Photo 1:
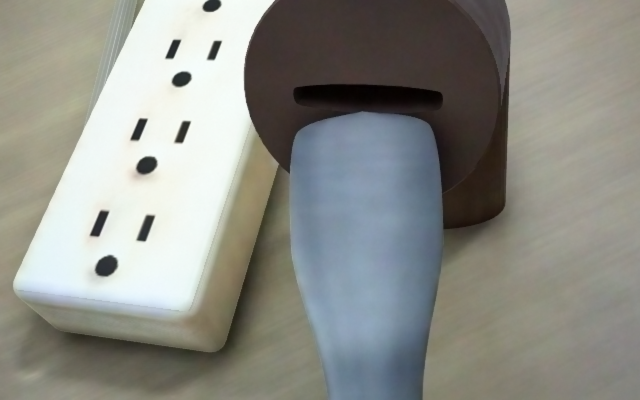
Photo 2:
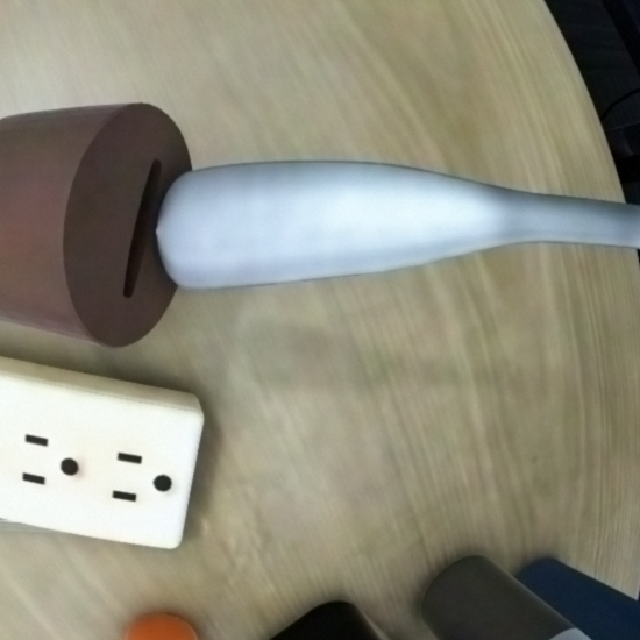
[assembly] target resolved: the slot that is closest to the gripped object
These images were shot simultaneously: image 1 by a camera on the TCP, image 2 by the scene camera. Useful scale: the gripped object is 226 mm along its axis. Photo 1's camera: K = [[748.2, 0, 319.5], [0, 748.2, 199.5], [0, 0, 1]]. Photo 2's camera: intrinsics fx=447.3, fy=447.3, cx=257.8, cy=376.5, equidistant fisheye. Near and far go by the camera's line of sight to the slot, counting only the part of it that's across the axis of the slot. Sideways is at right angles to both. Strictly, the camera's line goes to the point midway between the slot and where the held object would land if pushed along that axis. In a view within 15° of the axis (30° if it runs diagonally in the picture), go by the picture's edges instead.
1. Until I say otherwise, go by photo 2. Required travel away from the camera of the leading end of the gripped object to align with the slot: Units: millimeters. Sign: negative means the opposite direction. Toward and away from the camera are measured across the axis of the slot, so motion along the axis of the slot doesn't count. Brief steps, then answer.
Photo 2: leading end at (157, 231), slot at (142, 227)
Photo 1: leading end at (363, 115), slot at (366, 99)
Let g be the gap along the axis, d the offset away from photo 2's camera, and s the offset downward in photo 2
s ≈ 0.5 mm
In photo 2 it looks 2.8 mm out along the axis: 0.86 g + 0.5 d = 2.8
In photo 1 it looks 0.8 mm across the axis (right is positive): 0.61 d - 0.79 s = 0.8
Solving: g = 2.1 mm, d = 2.0 mm
Answer: -2.0
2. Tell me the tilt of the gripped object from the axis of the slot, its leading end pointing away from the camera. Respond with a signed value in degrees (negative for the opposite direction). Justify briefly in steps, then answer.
If it were straight, the gripped object would be seen about 62° from end-on
It's seen about 66° from end-on
Its rear end leans 66 - 62 = 4° further from the camera, so its leading end points nearer to the camera
Answer: -4
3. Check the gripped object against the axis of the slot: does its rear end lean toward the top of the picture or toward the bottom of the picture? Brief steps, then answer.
Leading end at (157, 231)
50 mm back along its center line: (444, 220)
If it were straight, that would be at (442, 282)
The difference has a component of 62.0 px toward the top of the picture
At about 6.01 px/mm, that's 62.0 / 6.01 = 10.3 mm
Its rear end leans asin(10.3 / 50) = 12° that way, so its leading end points toward the bottom of the picture
Answer: up
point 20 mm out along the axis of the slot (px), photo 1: (338, 154)
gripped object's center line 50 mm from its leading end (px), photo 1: (366, 316)
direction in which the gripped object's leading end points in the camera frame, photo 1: [0.04, -0.55, 0.83]
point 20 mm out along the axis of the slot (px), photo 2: (248, 240)
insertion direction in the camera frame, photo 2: [-0.95, -0.22, 0.21]
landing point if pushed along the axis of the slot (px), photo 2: (147, 230)
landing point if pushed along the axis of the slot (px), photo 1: (366, 110)
